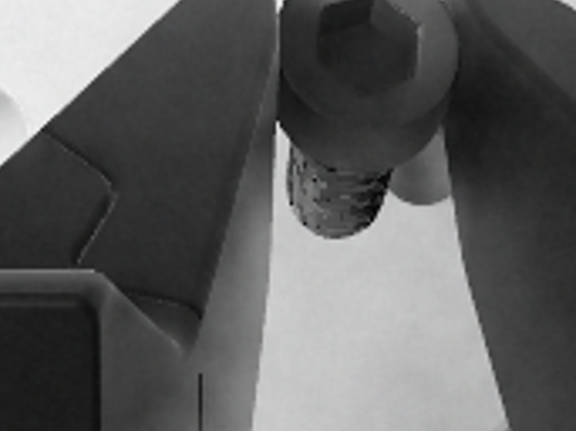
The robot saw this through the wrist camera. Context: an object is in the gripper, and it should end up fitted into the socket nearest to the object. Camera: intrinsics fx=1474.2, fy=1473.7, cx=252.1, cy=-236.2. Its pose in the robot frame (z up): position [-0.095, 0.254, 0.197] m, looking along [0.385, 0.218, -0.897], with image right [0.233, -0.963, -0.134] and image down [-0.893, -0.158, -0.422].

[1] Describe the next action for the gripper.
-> Tilt the object's top 10° left and 11° toward the bottom of the picture, pivoting on its bottom. Move the object 7.0 mm right and 6.8 mm toward the top of the picture. Then push it straight in.

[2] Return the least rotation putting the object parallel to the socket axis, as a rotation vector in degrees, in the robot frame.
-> [-7, -13, 0]

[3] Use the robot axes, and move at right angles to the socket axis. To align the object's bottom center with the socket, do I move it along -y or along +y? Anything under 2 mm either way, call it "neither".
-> -y

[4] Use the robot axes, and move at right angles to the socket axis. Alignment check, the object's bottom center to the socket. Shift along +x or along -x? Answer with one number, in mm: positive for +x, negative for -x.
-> 8.2

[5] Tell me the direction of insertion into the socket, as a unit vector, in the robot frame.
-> [0.00, 0.00, -1.00]

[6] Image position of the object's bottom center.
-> (334, 189)

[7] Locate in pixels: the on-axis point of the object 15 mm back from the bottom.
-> (350, 117)

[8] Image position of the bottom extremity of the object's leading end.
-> (336, 239)

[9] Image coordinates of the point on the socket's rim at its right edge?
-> (468, 157)

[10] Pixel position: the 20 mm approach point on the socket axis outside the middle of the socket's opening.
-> (416, 117)

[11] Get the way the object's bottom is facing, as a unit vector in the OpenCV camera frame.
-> [-0.04, 0.60, 0.80]

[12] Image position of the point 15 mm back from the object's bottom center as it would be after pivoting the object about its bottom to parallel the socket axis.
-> (317, 156)

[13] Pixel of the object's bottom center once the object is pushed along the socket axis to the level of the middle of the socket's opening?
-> (355, 230)

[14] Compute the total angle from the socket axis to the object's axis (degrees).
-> 15
